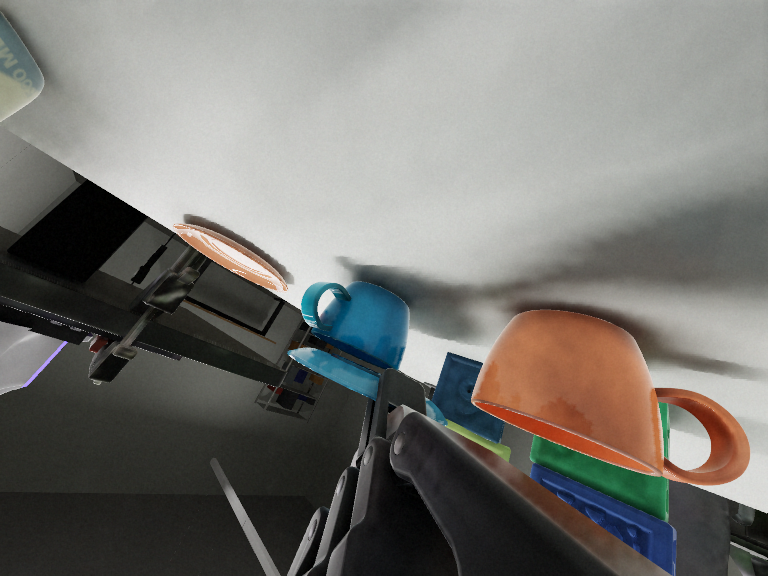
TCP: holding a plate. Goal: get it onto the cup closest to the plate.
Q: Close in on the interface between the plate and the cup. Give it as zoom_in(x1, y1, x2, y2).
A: zoom_in(300, 260, 510, 470)
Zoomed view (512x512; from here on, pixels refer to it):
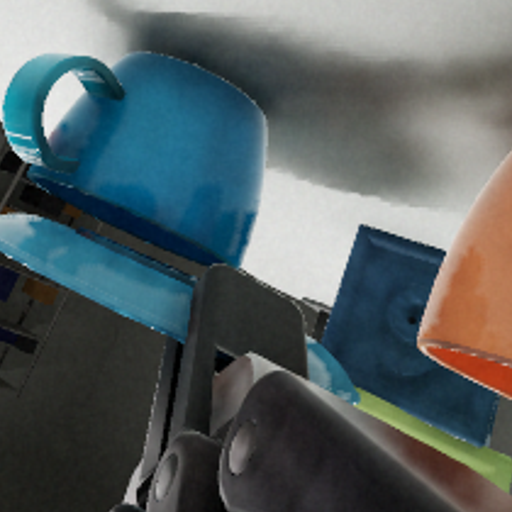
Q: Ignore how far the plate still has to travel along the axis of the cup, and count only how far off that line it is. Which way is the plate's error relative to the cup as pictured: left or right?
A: Right
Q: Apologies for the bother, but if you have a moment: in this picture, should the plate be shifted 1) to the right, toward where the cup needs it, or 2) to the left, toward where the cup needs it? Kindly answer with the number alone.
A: 2
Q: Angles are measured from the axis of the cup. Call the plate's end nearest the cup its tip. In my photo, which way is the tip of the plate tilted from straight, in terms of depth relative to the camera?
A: Toward the camera
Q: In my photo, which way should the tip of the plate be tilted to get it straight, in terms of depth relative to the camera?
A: Away from the camera
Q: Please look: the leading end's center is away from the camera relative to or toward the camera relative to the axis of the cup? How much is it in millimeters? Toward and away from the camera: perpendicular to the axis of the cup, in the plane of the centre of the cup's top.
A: Hard to tell from this view: probably between 19.0 mm toward and 8.0 mm away. I'd look again from closer, or from another side.
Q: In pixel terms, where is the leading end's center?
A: (176,269)
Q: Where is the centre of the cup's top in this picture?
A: (131,226)
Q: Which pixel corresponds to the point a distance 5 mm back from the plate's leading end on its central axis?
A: (168,289)
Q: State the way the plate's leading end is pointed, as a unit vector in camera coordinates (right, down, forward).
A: [0.39, -0.88, 0.28]
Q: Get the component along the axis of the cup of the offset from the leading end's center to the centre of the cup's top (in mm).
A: 5.2
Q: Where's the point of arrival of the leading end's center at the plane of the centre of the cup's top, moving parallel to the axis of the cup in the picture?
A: (185,249)
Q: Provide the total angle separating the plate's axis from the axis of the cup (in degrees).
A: 4
